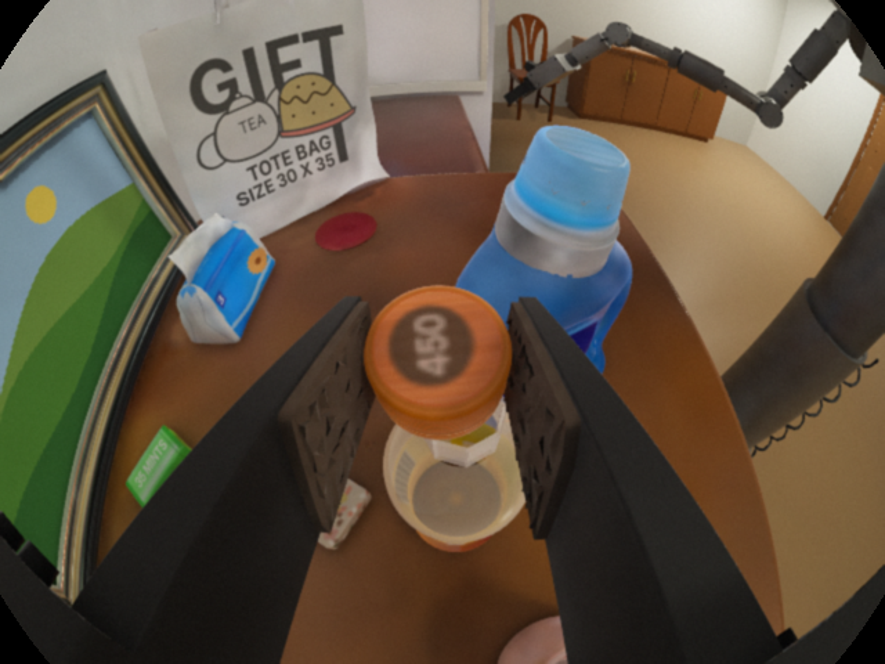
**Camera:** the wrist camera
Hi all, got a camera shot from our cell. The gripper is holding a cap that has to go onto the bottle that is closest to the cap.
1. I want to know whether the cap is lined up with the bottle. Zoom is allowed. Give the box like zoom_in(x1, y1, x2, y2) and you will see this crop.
zoom_in(290, 290, 530, 530)
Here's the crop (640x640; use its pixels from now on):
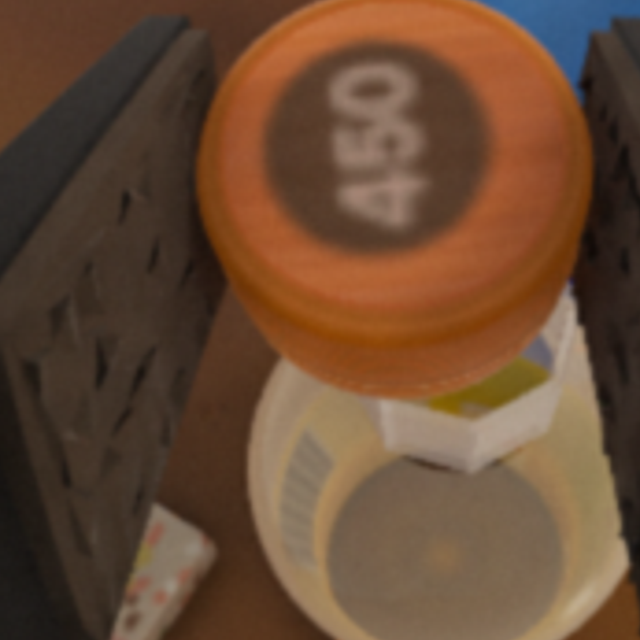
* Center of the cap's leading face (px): (401, 232)
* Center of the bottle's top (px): (460, 317)
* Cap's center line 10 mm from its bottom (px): (396, 189)
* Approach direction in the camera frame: [0.03, 0.60, 0.80]
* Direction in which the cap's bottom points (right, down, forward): [0.03, 0.48, 0.88]

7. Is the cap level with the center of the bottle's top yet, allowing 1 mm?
No
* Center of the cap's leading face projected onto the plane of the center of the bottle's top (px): (405, 307)
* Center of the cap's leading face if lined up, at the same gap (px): (464, 243)

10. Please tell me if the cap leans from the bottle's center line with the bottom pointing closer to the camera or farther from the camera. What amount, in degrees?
8.6° farther

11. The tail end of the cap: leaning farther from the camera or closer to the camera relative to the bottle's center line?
Closer

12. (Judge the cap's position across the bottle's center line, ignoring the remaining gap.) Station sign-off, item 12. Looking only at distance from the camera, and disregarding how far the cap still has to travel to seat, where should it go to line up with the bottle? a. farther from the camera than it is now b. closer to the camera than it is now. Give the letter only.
b

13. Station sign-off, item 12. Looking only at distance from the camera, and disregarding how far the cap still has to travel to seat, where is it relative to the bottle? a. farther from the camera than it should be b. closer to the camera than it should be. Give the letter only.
a
